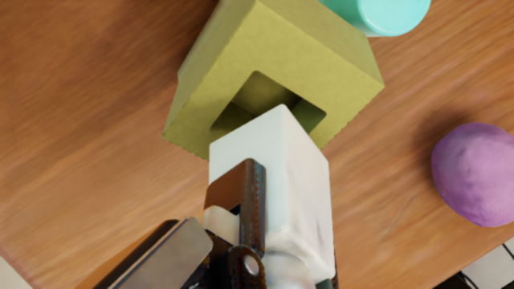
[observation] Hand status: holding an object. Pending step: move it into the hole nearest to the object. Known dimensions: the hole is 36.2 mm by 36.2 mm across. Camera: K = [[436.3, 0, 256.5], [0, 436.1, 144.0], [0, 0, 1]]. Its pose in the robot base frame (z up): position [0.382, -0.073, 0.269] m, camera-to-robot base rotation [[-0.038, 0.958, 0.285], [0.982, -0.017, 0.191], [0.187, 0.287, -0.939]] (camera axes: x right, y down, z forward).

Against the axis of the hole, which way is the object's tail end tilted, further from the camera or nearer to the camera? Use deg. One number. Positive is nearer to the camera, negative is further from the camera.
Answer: 2
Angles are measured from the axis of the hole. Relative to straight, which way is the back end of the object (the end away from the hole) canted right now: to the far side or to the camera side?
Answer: Camera side
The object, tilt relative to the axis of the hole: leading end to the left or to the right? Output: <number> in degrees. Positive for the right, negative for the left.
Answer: -1
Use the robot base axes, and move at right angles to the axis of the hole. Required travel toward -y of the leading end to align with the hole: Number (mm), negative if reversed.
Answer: 2
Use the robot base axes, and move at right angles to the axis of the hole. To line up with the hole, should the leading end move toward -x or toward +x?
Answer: -x
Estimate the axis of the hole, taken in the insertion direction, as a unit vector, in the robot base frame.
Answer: [-0.39, 0.19, -0.90]
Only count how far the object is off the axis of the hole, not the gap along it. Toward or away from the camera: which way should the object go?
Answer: Toward the camera
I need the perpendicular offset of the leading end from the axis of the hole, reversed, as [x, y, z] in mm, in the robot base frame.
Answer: [-5.4, -1.9, 1.9]
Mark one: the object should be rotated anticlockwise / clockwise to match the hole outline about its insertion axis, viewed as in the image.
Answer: anticlockwise
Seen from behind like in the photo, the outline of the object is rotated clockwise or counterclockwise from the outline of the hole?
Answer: clockwise
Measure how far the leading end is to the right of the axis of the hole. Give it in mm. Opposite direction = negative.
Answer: 1
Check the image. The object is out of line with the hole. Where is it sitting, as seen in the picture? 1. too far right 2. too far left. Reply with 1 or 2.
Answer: 1
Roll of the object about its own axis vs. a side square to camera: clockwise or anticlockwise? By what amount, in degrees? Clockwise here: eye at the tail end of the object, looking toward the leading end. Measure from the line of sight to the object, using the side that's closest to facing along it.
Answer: 32° anticlockwise
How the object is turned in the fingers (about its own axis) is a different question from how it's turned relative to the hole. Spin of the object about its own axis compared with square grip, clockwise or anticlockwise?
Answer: Clockwise
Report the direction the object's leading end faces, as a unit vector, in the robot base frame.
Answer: [-0.36, 0.17, -0.92]
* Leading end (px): (269, 152)
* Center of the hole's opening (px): (266, 122)
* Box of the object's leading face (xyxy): [208, 101, 329, 196]
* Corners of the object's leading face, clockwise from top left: (208, 143), (283, 101), (329, 161), (258, 196)
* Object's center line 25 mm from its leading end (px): (270, 196)
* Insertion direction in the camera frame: [0.03, -0.63, 0.77]
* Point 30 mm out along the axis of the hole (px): (266, 170)
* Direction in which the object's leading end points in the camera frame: [0.01, -0.61, 0.79]
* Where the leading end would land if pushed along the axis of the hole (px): (269, 133)
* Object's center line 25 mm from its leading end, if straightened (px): (269, 198)
